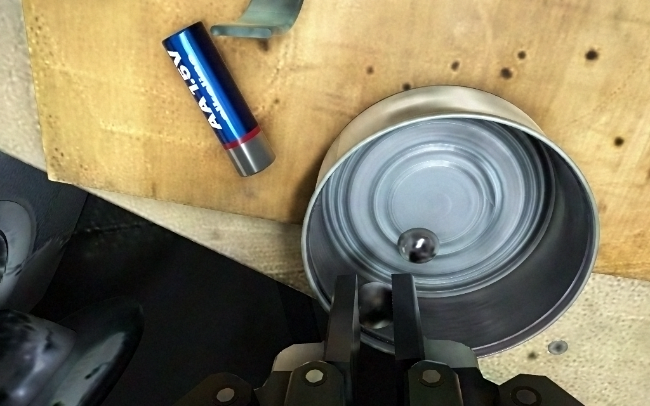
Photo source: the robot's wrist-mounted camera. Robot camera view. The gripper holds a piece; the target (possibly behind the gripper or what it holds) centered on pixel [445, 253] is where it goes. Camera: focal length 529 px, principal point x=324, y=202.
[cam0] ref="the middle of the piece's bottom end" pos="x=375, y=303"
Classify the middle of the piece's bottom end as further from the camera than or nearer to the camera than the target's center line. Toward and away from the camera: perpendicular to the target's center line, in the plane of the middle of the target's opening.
Further

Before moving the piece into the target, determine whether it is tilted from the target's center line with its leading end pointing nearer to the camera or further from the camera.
Further

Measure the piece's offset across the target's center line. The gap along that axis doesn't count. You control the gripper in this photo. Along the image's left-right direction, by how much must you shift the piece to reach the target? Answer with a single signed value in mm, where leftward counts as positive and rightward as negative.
-22.3 mm

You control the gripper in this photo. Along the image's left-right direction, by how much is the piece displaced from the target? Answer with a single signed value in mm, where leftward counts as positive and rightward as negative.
+22.3 mm

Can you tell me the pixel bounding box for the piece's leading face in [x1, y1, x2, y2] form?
[351, 281, 399, 325]

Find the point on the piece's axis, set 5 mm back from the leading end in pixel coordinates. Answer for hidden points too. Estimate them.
x=374, y=311

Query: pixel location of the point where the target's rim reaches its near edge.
x=436, y=117

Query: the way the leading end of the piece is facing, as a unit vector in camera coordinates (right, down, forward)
[0.10, -0.27, 0.96]

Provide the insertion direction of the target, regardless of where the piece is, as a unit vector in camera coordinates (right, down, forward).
[0.08, -0.45, 0.89]

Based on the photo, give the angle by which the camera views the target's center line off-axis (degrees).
33°

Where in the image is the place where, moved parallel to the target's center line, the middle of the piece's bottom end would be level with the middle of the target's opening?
x=375, y=292
